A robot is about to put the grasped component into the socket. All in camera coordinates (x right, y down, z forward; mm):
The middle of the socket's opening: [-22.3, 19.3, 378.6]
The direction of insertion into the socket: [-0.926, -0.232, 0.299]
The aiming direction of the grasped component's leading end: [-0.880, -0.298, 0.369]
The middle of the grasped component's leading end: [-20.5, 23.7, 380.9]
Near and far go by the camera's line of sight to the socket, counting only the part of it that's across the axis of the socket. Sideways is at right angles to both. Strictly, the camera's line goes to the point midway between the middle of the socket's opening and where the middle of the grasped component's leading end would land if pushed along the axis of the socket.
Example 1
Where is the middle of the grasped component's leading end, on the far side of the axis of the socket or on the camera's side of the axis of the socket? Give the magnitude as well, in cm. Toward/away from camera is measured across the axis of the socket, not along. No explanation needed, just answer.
far side, 0.34 cm

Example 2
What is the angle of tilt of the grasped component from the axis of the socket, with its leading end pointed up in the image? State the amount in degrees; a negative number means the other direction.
4.6

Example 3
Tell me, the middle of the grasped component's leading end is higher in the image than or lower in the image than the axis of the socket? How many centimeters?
lower, 0.37 cm

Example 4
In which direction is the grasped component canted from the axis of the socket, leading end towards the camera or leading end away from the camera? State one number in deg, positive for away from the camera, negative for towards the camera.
4.0
